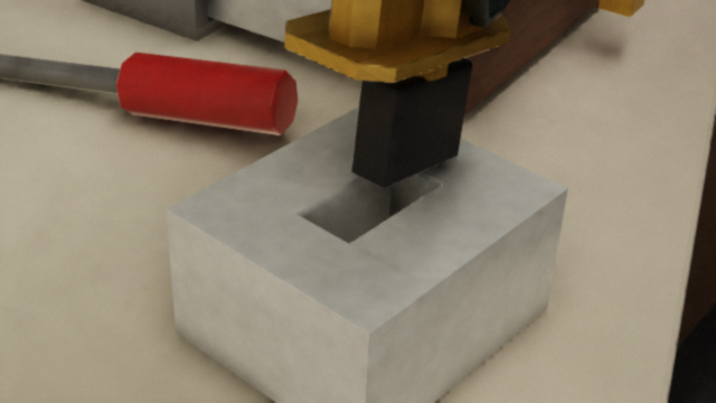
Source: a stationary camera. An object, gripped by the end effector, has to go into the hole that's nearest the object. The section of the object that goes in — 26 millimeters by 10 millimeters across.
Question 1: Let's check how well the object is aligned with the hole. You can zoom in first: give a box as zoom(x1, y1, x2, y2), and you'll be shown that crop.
zoom(220, 0, 590, 370)
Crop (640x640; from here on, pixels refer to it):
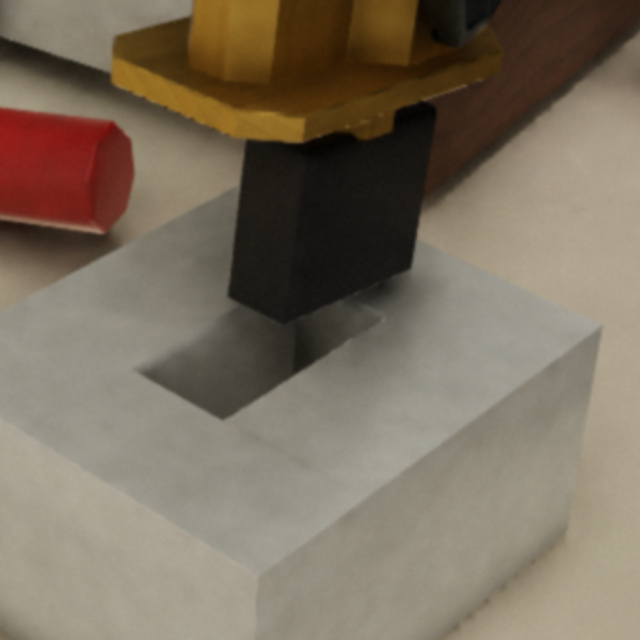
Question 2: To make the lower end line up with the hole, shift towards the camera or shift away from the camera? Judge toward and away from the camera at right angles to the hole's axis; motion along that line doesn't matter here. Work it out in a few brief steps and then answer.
Lower end at (320, 286), hole at (263, 341)
Gap along the axis ≈ 3.5 mm
Pushed straight in, it lands at (318, 309)
Its miss has a component of 35.1 px away from the camera
Scale that way ≈ 4.48 px/mm
Offset = 35.1 / 4.48 = 7.8 mm
=> towards
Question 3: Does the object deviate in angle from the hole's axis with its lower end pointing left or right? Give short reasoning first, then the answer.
Lower end at (320, 286)
30 mm back along its center line: (352, 59)
If it were straight, that would be at (335, 68)
The difference has a component of 16.4 px right
At about 8.6 px/mm, that's 16.4 / 8.6 = 1.9 mm
Its top leans asin(1.9 / 30) = 4° that way, so its lower end points left
=> left
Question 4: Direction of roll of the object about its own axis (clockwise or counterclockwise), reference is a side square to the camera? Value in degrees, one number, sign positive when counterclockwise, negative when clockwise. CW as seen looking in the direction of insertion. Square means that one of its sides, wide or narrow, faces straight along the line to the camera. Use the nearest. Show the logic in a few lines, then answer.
Across its lower end, its midline runs from (290, 271) to (351, 301)
Square to the camera, that would run from (280, 280) to (360, 291)
So it's rolled about 36° clockwise
=> -36
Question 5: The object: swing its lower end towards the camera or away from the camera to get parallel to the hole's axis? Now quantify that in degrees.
away, 6°
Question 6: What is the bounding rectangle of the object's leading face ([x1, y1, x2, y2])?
[221, 244, 414, 332]
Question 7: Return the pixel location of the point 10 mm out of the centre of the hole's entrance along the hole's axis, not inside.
(266, 272)
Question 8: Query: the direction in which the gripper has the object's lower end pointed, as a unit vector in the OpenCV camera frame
[-0.10, 0.87, 0.48]
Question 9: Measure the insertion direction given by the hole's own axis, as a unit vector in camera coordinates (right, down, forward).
[-0.04, 0.82, 0.57]
